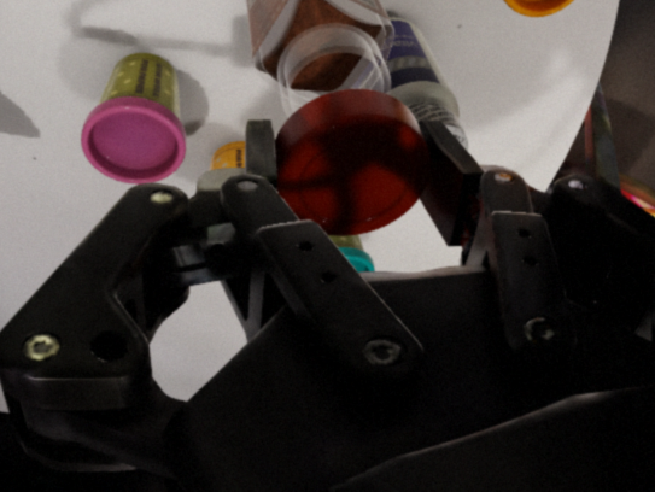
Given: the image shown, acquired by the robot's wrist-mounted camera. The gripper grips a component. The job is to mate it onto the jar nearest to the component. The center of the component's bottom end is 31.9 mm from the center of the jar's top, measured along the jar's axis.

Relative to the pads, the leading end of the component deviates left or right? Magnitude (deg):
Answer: 0 degrees
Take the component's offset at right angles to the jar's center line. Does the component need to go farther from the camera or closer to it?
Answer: Farther from the camera, by 3.3 mm.
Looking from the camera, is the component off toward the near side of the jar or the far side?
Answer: Near side
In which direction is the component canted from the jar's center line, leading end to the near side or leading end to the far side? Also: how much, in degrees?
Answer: 5 degrees to the far side
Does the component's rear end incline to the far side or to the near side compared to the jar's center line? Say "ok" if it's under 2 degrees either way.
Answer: Near side
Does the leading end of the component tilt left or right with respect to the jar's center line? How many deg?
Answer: 0 degrees
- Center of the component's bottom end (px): (347, 152)
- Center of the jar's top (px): (337, 94)
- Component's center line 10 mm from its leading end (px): (352, 174)
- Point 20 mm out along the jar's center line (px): (348, 132)
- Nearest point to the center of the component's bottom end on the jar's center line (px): (355, 158)
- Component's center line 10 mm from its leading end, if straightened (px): (353, 176)
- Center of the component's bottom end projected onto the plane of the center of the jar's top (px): (330, 88)
